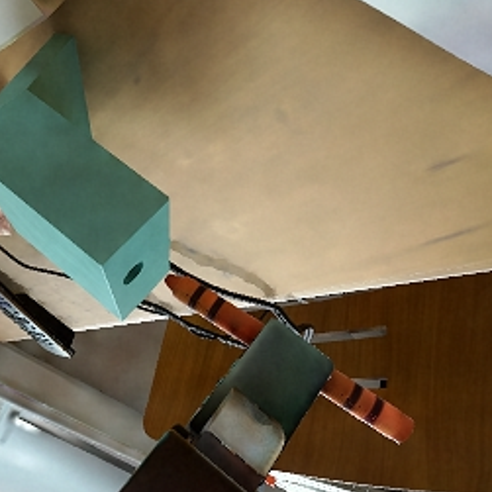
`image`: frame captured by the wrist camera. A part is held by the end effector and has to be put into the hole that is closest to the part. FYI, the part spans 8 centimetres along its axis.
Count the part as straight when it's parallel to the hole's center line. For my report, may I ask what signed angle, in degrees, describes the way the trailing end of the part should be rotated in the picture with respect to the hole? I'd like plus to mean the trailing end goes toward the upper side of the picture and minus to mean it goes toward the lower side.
-5.9°
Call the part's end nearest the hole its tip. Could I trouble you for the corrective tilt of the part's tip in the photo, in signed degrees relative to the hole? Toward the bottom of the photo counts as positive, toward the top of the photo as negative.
-5.9°
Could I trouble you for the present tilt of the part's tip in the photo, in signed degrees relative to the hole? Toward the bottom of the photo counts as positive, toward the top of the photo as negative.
+5.9°
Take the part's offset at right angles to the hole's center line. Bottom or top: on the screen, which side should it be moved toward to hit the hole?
bottom
